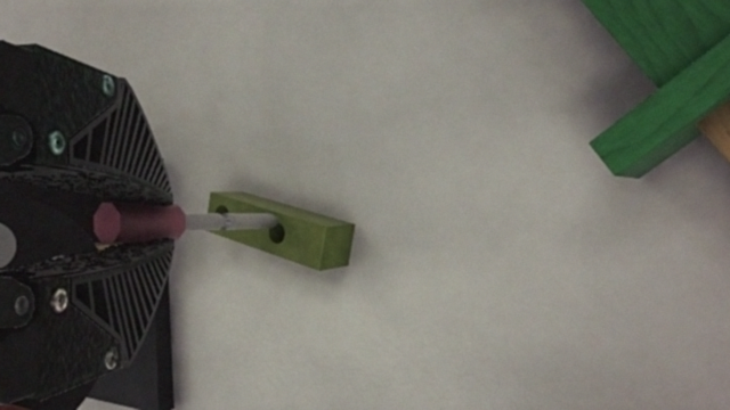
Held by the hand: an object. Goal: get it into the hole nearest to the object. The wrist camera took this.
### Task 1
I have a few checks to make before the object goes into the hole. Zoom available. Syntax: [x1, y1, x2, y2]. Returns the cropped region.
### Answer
[190, 130, 310, 250]
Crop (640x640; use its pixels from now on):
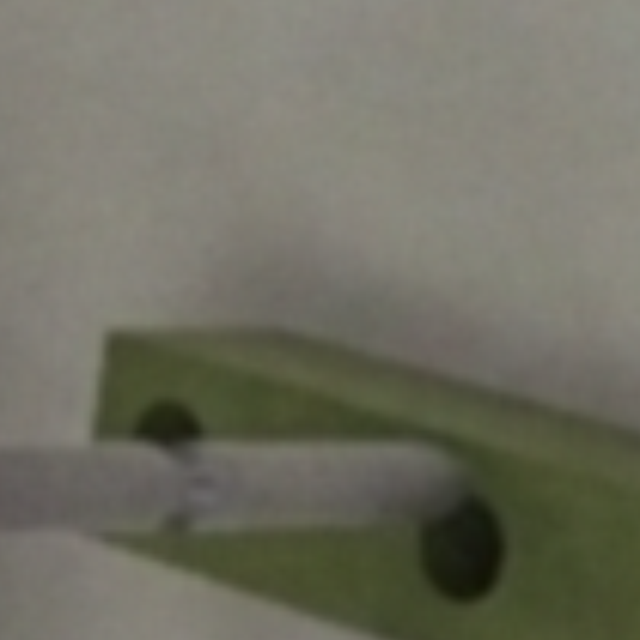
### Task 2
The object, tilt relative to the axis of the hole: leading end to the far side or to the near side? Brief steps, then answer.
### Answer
If it were straight, the object would be seen about 42° from end-on
It's seen about 38° from end-on
Its tail end leans 42 - 38 = 4° to the near side, so its leading end points to the far side
So: Far side
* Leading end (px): (456, 483)
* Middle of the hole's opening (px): (461, 547)
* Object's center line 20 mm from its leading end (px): (283, 485)
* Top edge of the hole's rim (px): (457, 490)
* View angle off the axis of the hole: 42 deg
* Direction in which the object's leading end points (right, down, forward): [0.49, 0.01, 0.87]
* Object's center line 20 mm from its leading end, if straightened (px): (269, 494)
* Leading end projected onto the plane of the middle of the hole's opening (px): (460, 482)
